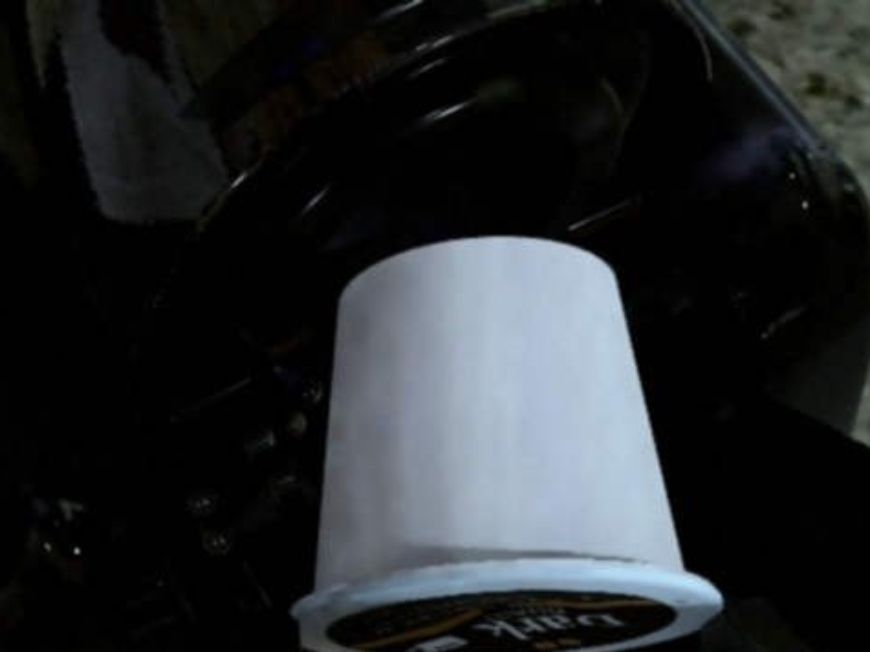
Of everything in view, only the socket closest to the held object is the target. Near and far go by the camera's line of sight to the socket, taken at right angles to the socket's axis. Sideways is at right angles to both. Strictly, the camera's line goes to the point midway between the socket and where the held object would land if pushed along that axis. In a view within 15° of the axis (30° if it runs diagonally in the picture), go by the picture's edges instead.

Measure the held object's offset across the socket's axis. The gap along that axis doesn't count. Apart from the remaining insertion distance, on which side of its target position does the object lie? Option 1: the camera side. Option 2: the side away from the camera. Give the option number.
1
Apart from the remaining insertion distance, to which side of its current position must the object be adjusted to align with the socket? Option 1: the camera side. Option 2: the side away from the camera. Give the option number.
2
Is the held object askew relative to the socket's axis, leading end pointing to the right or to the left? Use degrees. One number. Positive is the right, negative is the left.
26
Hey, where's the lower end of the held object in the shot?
(475, 300)
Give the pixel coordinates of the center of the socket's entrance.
(438, 243)
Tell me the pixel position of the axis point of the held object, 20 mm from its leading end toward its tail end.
(486, 445)
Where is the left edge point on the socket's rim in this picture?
(305, 332)
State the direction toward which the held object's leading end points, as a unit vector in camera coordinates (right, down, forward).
[-0.02, -0.95, 0.32]
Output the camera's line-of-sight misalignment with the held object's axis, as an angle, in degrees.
66
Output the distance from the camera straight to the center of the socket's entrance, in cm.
20.1 cm
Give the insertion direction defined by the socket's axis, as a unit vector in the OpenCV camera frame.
[-0.46, -0.81, 0.36]
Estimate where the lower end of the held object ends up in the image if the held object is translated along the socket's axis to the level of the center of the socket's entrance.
(410, 201)
